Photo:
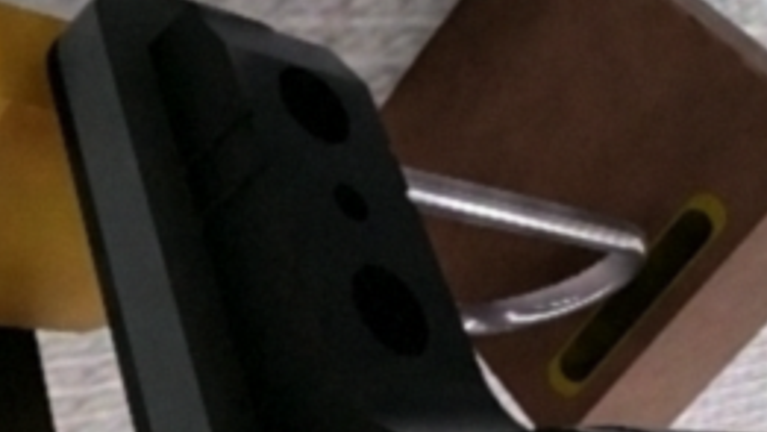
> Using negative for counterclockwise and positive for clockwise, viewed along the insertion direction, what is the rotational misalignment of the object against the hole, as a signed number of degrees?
+23°

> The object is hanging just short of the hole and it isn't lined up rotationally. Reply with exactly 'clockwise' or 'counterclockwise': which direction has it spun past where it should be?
clockwise

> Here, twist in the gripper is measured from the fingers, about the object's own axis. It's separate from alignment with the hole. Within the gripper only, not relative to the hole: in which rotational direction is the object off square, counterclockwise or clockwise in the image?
Clockwise
